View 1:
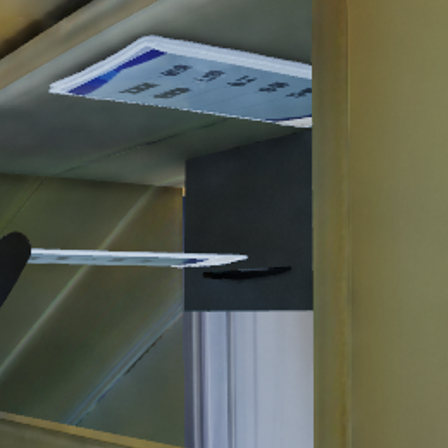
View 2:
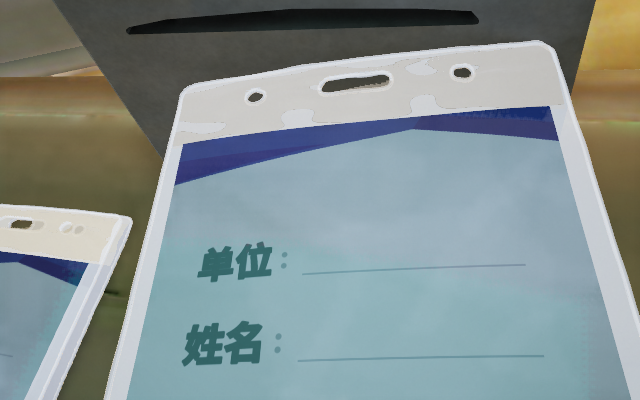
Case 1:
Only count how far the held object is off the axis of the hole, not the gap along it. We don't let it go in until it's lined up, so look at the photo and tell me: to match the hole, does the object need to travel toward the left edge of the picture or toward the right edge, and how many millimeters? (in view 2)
Toward the left edge, 16.1 mm

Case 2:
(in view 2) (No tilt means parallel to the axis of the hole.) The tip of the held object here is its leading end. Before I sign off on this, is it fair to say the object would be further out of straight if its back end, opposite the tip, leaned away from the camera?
No

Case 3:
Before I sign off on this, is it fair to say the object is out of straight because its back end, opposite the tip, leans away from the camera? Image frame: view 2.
No

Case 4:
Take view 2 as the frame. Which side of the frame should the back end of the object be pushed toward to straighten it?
Left

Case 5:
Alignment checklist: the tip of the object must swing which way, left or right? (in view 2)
right
